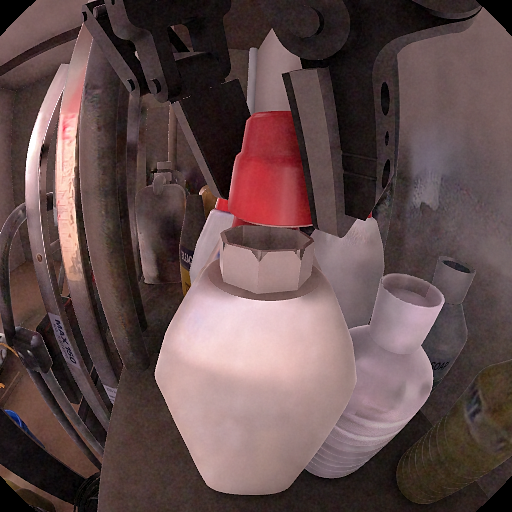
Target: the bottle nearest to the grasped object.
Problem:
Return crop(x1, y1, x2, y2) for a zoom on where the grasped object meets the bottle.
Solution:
crop(140, 60, 360, 280)
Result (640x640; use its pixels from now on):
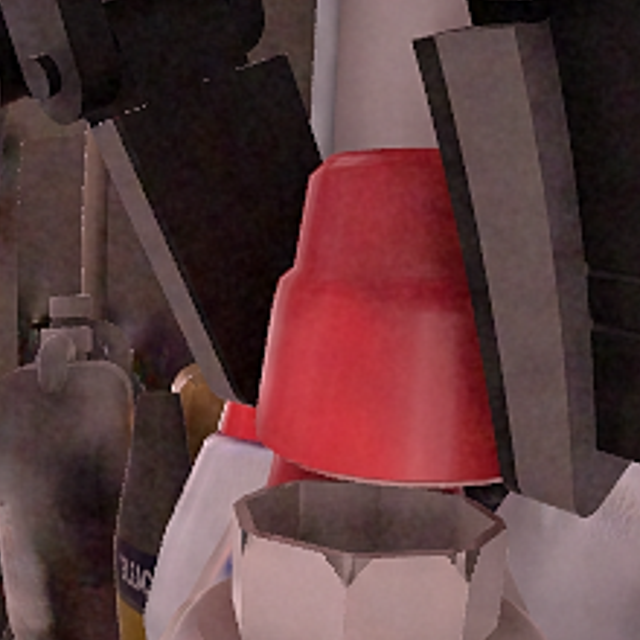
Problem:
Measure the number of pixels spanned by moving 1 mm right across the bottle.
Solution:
9.9
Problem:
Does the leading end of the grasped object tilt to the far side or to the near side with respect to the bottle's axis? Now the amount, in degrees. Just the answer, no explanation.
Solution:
Far side, 10 degrees
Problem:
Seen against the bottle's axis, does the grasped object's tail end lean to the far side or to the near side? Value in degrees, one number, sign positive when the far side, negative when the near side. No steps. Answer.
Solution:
-10
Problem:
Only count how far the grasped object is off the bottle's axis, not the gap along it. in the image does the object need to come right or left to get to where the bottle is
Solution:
left
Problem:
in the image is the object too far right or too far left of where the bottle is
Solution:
too far right
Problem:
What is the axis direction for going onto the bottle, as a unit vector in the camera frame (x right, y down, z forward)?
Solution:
[-0.04, 0.93, 0.37]
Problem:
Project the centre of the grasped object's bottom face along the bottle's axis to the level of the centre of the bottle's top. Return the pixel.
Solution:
[415, 499]
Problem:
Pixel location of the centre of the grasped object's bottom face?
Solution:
[421, 424]
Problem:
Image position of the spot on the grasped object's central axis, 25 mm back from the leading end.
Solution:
[420, 185]
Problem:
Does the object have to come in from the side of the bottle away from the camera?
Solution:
Yes
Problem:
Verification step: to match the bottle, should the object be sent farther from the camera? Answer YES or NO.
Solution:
NO
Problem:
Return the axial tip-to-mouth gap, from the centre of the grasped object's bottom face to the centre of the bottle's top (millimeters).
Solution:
8 mm
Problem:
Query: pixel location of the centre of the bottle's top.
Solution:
[367, 510]
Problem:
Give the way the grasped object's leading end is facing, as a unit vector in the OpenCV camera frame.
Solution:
[0.04, 0.86, 0.51]
